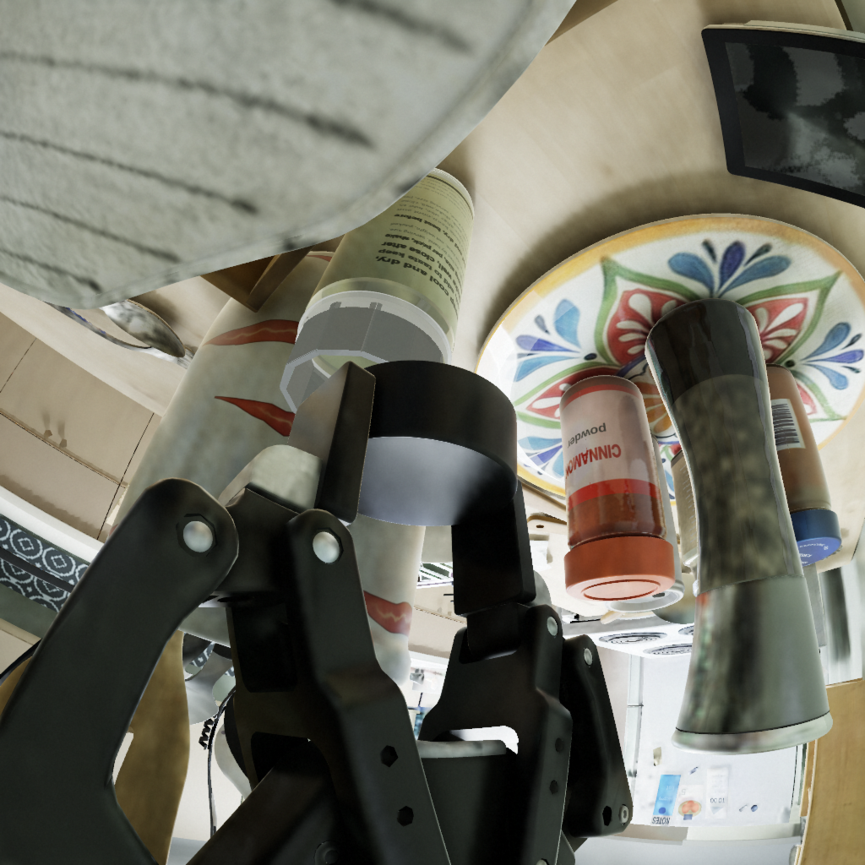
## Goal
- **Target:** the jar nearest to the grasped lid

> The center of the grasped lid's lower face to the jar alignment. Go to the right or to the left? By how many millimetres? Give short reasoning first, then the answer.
Leading end at (420, 422), jar at (356, 405)
Gap along the axis ≈ 2.2 mm
Pushed straight on, it lands at (421, 416)
Its miss has a component of 66.0 px to the right
Scale that way ≈ 3.73 px/mm
Offset = 66.0 / 3.73 = 17.7 mm
Answer: Left, 17.7 mm
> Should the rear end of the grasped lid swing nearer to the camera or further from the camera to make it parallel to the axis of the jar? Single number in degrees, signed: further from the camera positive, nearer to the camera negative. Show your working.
If it were straight, the grasped lid would be seen about 56° from end-on
It's seen about 55° from end-on
Its rear end leans 56 - 55 = 1° nearer to the camera, so its leading end points further from the camera
Answer: 1
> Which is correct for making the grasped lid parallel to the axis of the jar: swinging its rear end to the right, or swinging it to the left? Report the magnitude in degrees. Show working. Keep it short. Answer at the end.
Leading end at (420, 422)
20 mm back along its center line: (414, 490)
If it were straight, that would be at (407, 490)
The difference has a component of 5.9 px to the right
At about 4.14 px/mm, that's 5.9 / 4.14 = 1.4 mm
Its rear end leans asin(1.4 / 20) = 4° that way, so its leading end points to the left
Answer: Left, 4°
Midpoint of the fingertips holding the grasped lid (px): (419, 437)
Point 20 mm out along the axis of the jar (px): (338, 470)
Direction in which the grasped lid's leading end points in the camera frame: [0.07, -0.83, 0.56]
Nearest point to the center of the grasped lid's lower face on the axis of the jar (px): (354, 412)
